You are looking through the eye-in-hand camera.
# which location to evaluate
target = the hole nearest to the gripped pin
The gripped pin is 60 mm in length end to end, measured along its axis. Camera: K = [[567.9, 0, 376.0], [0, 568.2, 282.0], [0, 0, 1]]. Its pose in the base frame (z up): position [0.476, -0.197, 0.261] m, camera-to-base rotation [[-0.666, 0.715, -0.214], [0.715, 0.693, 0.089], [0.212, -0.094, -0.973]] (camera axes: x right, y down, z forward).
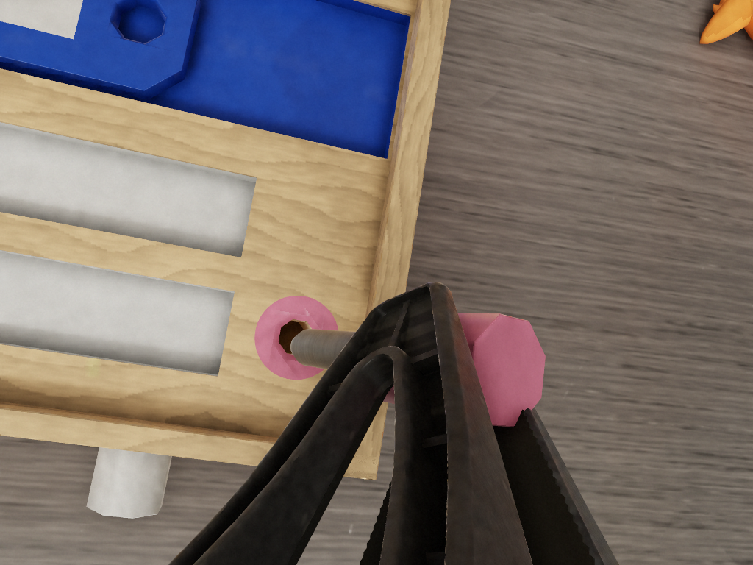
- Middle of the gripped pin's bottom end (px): (300, 346)
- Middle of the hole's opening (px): (297, 337)
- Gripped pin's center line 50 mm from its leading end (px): (459, 365)
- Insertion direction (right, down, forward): [-0.21, 0.09, 0.97]
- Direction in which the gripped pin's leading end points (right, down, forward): [-0.59, 0.03, 0.81]
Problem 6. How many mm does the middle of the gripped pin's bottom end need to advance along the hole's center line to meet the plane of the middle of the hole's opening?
Can't tell exactly from nearly end-on: roughly 20 to 36 mm. A side view would help.
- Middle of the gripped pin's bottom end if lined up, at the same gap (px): (305, 337)
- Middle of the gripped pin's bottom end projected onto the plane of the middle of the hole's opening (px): (293, 344)
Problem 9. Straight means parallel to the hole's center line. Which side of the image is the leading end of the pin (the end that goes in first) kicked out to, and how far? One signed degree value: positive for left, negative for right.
24°
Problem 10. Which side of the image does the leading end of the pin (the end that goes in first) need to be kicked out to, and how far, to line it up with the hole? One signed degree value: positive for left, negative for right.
-24°
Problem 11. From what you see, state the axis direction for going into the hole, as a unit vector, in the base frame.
[0.00, 0.00, -1.00]
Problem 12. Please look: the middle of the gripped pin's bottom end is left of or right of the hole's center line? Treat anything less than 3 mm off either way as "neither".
neither
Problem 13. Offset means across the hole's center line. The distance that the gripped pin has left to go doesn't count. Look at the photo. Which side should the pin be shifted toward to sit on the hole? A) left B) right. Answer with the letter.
B
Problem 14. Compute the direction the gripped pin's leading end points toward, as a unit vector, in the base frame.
[0.24, -0.33, -0.91]
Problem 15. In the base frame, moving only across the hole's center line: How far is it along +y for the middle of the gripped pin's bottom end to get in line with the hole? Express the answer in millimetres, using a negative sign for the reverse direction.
-0.5
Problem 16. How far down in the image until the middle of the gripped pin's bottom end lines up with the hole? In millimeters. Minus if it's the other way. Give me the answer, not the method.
-1.9
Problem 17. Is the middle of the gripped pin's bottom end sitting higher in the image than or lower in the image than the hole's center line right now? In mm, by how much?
Lower, 1.9 mm
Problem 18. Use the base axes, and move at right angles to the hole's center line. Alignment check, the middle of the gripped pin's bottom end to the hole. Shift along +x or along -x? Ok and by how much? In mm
-x, 2.2 mm
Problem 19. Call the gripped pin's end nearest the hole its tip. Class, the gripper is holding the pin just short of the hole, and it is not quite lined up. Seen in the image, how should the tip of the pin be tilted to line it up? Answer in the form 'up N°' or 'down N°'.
down 3°
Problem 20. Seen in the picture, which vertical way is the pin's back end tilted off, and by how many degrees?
Down, 3°
